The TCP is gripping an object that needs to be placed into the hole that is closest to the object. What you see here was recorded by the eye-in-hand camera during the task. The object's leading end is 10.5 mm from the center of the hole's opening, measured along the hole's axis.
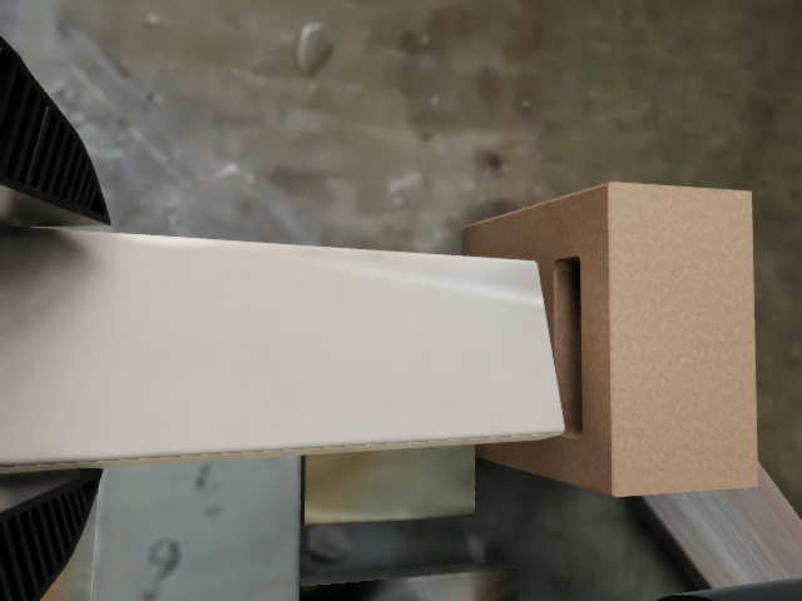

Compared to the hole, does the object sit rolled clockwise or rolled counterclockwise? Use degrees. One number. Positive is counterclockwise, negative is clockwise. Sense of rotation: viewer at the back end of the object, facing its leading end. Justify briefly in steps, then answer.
Across its leading end, its midline runs from [523, 266] to [551, 437]
Matched to the hole, that would run from [536, 262] to [537, 437]
So it's rolled about 14° counterclockwise
Answer: +14
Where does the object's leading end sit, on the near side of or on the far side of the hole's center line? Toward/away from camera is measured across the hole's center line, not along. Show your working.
Leading end at [536, 349], hole at [567, 347]
Gap along the axis ≈ 10.5 mm
Pushed straight in, it lands at [570, 349]
Its miss has a component of 3.3 px to the near side
Scale that way ≈ 1.88 px/mm
Offset = 3.3 / 1.88 = 1.8 mm
Answer: near side
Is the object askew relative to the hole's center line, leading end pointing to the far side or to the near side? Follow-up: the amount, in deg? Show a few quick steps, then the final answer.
If it were straight, the object would be seen about 61° from end-on
It's seen about 51° from end-on
Its back end leans 61 - 51 = 10° to the near side, so its leading end points to the far side
Answer: 10 degrees to the far side
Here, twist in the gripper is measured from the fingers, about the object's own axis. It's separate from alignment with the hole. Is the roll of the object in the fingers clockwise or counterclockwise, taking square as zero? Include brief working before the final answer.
Across its leading end, its midline runs from [523, 266] to [551, 437]
Square in the fingers, that would run from [537, 261] to [536, 437]
So it's rolled about 15° counterclockwise
Answer: counterclockwise
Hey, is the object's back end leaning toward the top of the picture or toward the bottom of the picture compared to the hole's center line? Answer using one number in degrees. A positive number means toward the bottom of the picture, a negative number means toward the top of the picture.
0
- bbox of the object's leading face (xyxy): [509, 259, 566, 440]
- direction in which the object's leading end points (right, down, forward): [0.86, 0.03, 0.51]
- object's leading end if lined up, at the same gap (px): [533, 347]
